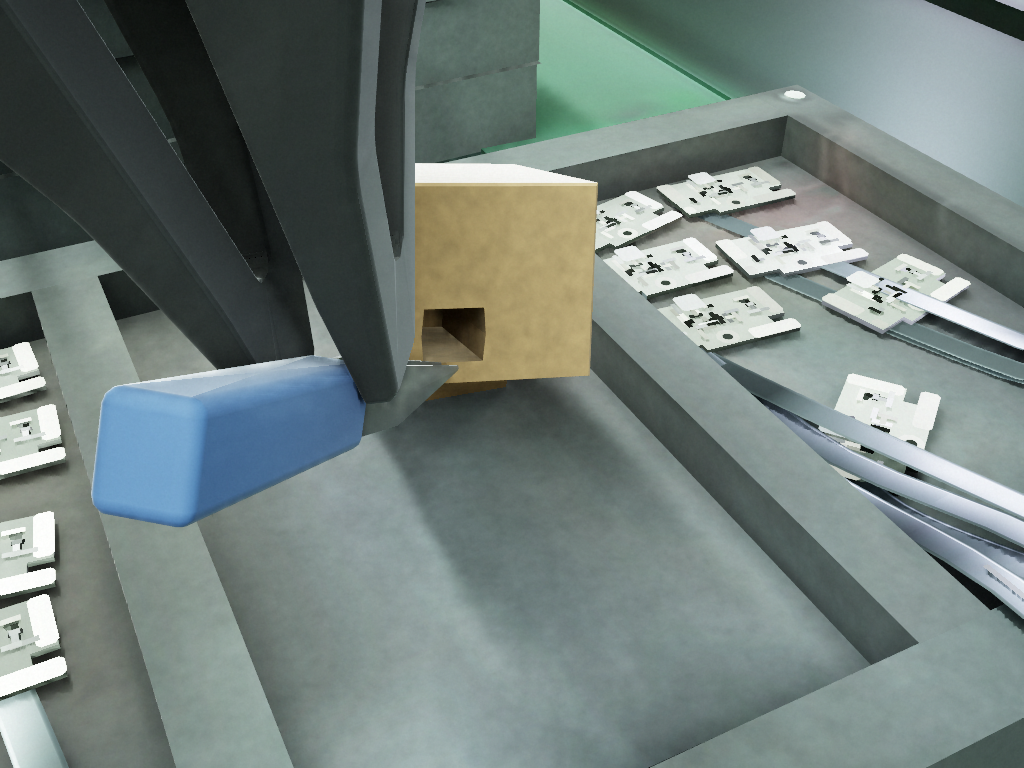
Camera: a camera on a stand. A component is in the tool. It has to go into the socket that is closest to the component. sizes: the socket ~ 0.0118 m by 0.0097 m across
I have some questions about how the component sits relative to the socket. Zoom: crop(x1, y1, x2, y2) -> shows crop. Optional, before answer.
crop(370, 260, 600, 490)
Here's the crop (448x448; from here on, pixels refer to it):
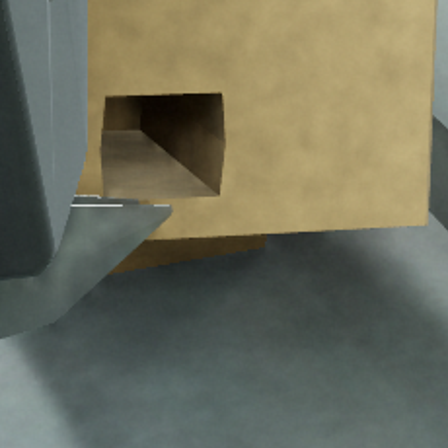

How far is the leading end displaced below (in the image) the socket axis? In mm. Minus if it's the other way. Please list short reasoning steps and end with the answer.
Leading end at [152, 207], socket at [163, 147]
Gap along the axis ≈ 5.9 mm
Pushed straight in, it lands at [136, 192]
Its miss has a component of 43.8 px toward the bottom of the picture
Scale that way ≈ 10.72 px/mm
Offset = 43.8 / 10.72 = 4.1 mm
So: 4.1

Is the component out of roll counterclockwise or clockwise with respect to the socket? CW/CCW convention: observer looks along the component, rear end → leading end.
clockwise

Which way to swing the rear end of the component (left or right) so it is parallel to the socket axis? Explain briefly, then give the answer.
Leading end at [152, 207]
20 mm back along its center line: [101, 222]
If it were straight, that would be at [213, 265]
The difference has a component of 105.2 px left
At about 12.2 px/mm, that's 105.2 / 12.2 = 8.6 mm
Its rear end leans asin(8.6 / 20) = 25° that way, so its leading end points right
So: right

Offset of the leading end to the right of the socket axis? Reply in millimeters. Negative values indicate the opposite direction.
-2.6

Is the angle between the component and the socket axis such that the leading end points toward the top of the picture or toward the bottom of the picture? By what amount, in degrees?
down, 10 degrees
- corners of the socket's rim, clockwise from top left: [100, 96], [226, 92], [224, 196], [100, 202]
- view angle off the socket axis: 19 degrees
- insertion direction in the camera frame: [-0.30, -0.25, 0.92]
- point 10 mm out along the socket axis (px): [192, 170]
